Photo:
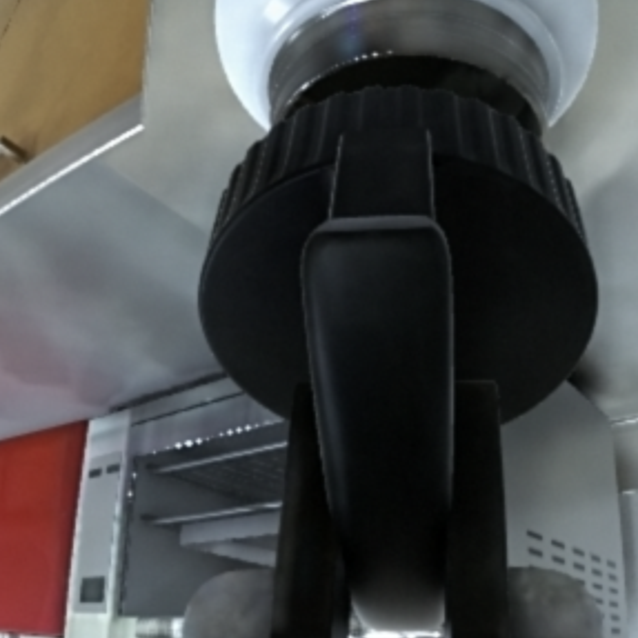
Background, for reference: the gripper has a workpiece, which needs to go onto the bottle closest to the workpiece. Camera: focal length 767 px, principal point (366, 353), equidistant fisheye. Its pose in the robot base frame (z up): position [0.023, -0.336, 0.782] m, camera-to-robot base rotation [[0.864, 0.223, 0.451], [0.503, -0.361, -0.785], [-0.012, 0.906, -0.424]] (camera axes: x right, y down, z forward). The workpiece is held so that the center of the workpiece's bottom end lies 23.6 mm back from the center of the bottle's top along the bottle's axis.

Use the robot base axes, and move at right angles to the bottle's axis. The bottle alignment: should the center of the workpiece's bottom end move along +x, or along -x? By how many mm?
2 mm +x
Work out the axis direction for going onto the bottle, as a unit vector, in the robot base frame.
[0.00, 0.00, -1.00]
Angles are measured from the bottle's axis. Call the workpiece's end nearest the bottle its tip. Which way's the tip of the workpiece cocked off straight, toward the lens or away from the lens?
Away
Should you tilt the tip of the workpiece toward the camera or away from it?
toward
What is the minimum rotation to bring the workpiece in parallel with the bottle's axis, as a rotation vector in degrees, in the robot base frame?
[15, 10, 0]
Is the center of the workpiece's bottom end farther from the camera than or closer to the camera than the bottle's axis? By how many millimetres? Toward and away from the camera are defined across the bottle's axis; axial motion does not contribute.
0 mm
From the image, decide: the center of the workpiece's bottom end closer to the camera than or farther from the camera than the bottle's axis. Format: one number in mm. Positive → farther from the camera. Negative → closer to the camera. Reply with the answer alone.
0
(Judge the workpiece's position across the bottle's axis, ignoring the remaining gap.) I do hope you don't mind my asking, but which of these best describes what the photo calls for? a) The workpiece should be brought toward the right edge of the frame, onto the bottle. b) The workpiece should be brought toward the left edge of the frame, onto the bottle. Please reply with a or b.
a
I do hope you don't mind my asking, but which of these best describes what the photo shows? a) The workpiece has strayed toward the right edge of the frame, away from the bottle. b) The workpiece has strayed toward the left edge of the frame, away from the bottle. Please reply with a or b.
b
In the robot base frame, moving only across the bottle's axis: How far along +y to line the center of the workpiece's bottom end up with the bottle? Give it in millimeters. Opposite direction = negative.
2
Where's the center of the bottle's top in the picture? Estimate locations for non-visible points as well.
(410, 152)
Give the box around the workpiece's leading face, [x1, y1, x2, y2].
[217, 83, 580, 372]
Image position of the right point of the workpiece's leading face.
(579, 248)
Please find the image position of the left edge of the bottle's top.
(270, 156)
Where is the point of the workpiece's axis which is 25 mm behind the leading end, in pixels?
(398, 344)
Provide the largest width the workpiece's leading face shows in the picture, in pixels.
364
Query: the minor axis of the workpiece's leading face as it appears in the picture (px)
287
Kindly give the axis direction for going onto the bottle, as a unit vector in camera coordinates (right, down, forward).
[0.01, -0.91, 0.42]
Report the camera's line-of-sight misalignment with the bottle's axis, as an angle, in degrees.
49.9
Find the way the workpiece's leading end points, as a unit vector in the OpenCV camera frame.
[0.03, -0.72, 0.69]
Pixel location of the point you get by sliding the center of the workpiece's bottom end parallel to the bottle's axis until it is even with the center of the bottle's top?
(397, 153)
